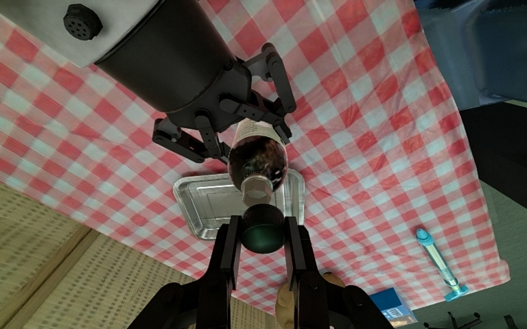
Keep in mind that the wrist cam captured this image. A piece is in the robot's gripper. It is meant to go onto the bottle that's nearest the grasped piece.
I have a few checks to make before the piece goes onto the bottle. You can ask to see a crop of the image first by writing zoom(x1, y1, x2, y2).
zoom(210, 140, 330, 260)
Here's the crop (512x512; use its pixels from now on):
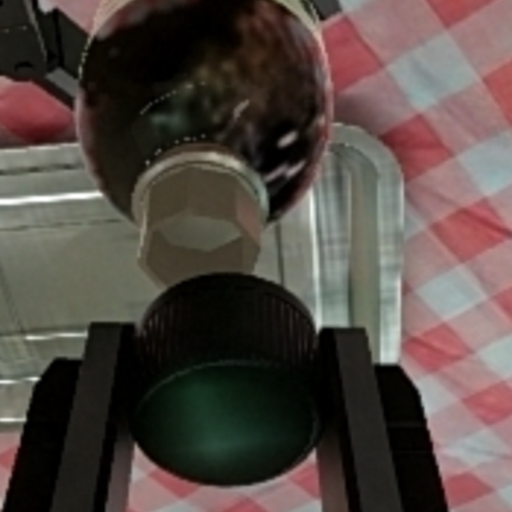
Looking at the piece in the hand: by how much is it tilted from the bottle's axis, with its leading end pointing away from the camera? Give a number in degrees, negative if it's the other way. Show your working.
If it were straight, the piece would be seen about 48° from end-on
It's seen about 45° from end-on
Its back end leans 48 - 45 = 3° nearer to the camera, so its leading end points further from the camera
So: +3
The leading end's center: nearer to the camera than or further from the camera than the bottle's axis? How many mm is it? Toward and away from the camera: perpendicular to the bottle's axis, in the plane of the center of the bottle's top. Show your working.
Leading end at [227, 340], bottle at [199, 256]
Gap along the axis ≈ 26.5 mm
Pushed straight on, it lands at [226, 233]
Its miss has a component of 23.5 px nearer to the camera
Scale that way ≈ 3.9 px/mm
Offset = 23.5 / 3.9 = 6.0 mm
So: Nearer, 6.0 mm
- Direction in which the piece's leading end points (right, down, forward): [0.00, -0.49, 0.87]
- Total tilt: 3°
